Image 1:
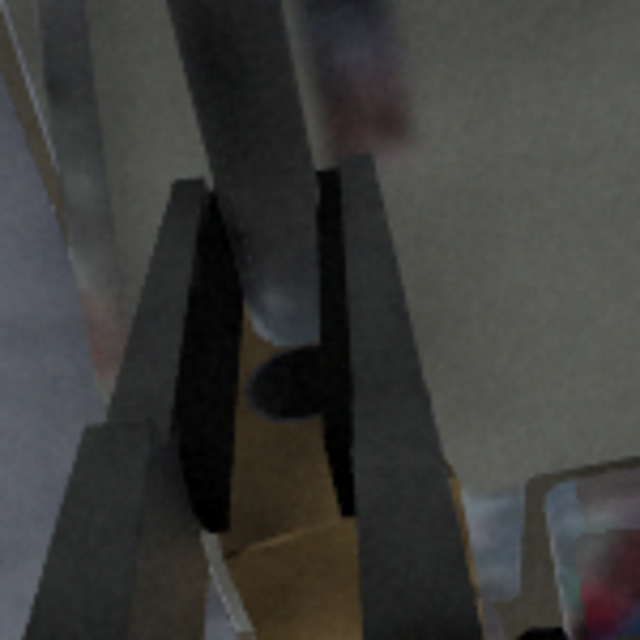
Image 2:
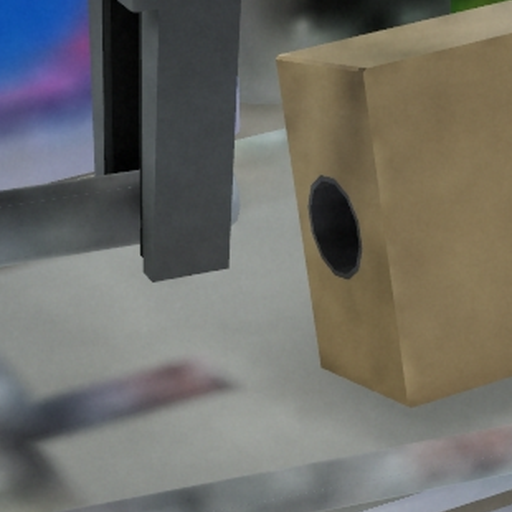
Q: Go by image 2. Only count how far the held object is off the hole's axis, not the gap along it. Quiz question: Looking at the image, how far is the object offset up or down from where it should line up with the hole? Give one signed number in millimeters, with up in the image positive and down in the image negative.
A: +10 mm
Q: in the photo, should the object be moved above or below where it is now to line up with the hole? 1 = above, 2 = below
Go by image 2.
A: 2
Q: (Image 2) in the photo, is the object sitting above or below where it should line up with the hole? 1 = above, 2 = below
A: 1
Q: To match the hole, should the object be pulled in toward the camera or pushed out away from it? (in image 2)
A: Pushed out
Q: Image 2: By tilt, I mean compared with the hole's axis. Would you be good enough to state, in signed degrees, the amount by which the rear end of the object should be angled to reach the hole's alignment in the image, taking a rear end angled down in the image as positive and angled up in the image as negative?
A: +5°
